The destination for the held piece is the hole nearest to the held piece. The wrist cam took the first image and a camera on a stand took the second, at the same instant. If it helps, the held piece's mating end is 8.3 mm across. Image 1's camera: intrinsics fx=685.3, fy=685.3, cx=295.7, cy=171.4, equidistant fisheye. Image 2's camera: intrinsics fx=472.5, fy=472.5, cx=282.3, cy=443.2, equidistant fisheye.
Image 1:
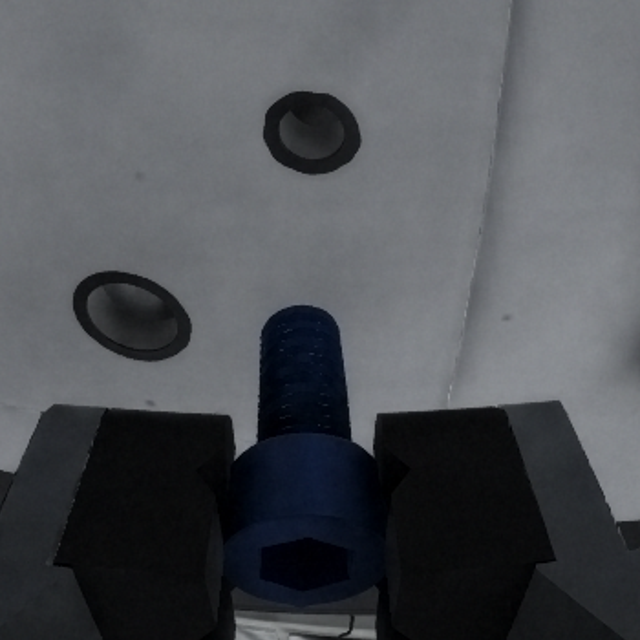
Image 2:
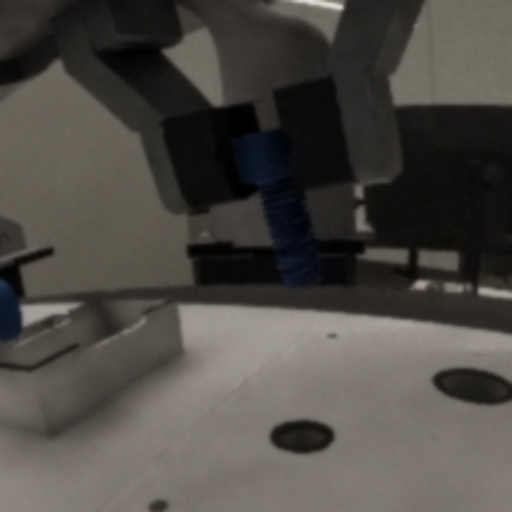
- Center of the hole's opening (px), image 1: [311, 134]
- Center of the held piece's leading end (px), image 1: [300, 333]
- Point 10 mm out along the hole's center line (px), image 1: [302, 175]
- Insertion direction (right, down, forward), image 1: [0.12, -0.54, 0.83]
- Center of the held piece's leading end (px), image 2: [303, 281]
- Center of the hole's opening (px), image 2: [302, 435]
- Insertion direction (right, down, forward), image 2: [0.05, 0.85, 0.52]
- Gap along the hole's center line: 29 mm
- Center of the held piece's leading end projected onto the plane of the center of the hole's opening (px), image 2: [307, 417]
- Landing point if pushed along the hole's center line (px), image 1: [324, 181]
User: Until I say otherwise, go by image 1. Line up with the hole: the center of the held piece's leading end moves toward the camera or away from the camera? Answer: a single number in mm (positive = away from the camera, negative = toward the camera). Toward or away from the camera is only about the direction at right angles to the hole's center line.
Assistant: -7
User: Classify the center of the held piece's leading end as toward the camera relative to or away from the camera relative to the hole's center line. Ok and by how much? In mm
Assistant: 7 mm away
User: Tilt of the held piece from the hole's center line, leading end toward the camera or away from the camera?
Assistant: Away
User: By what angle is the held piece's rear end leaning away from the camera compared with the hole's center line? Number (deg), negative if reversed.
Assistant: -10.0
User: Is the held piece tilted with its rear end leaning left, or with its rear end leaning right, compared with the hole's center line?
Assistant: Right
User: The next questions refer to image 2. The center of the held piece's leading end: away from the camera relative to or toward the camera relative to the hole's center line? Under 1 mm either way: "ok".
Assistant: Away
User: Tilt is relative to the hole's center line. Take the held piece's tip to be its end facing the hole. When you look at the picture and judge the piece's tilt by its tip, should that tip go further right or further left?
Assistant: The tip should go further left.
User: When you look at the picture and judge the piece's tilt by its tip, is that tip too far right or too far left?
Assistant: The tip is too far right.
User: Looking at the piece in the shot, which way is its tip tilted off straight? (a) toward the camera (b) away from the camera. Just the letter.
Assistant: b
